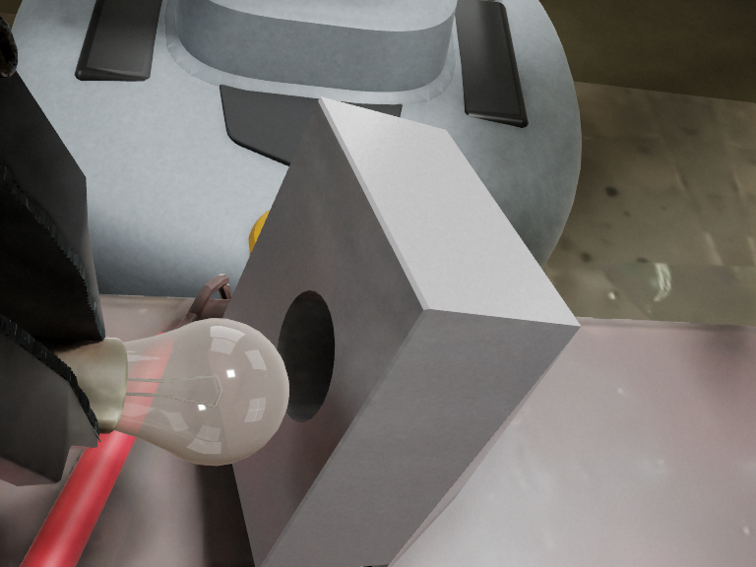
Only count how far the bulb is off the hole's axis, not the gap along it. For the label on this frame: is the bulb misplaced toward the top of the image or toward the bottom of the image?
Bottom
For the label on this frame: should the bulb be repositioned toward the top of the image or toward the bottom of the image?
Top
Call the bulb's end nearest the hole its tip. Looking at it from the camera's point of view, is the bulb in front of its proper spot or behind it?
front
